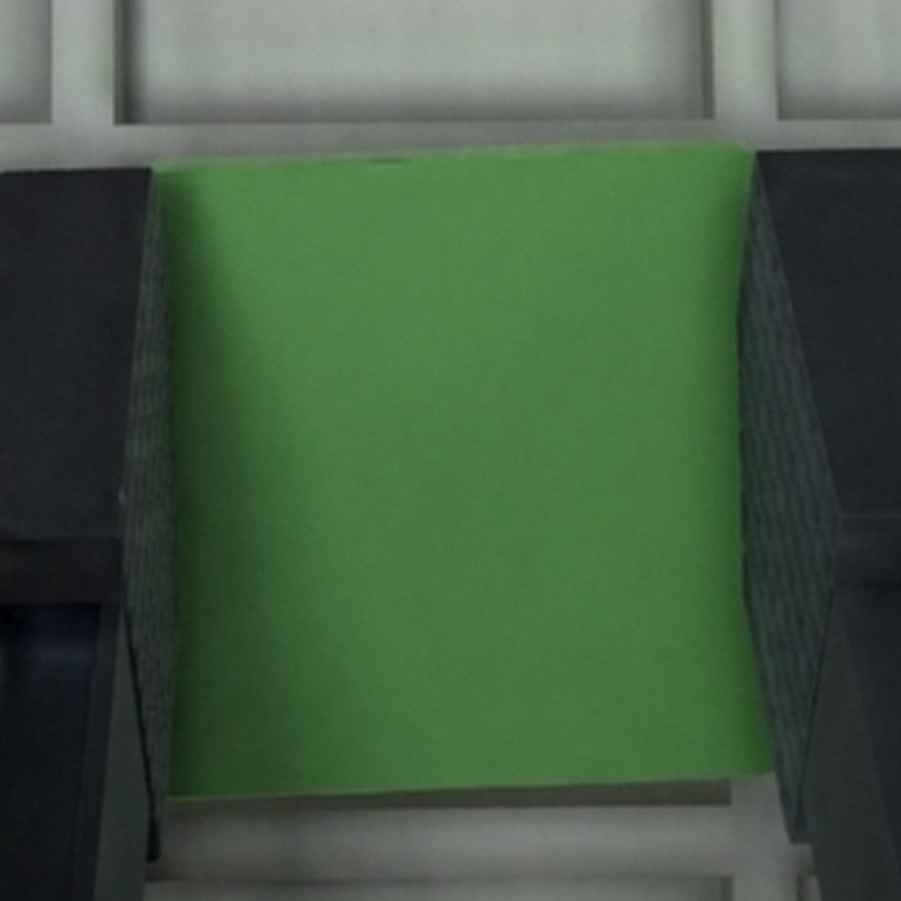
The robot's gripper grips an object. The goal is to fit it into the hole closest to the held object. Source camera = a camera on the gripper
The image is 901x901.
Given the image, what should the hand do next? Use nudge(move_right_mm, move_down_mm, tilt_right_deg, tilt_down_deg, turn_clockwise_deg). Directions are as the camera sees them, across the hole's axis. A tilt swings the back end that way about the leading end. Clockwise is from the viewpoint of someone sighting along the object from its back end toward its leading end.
nudge(-1.4, 2.2, 0, -6, 2)
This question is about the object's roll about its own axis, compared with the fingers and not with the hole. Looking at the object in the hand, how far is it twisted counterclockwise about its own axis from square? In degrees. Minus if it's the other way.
0.7
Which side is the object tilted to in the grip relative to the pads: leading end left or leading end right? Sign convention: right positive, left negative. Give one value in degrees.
0.1
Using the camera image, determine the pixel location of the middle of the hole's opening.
(418, 494)
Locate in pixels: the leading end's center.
(453, 453)
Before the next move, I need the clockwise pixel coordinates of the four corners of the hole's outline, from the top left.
(111, 188), (719, 182), (733, 809), (109, 814)
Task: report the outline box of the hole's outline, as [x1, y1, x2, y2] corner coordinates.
[109, 182, 733, 814]
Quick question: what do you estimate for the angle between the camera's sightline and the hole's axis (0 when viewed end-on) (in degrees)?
8.1
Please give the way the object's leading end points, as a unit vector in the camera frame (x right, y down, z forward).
[-0.01, -0.01, 1.00]
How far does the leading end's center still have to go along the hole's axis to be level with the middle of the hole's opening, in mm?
Can't tell exactly when looking along the axis: roughly 0 to 11 mm. A side view would help.
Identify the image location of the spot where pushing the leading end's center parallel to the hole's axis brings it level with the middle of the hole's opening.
(450, 444)
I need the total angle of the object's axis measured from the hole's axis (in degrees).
5.7
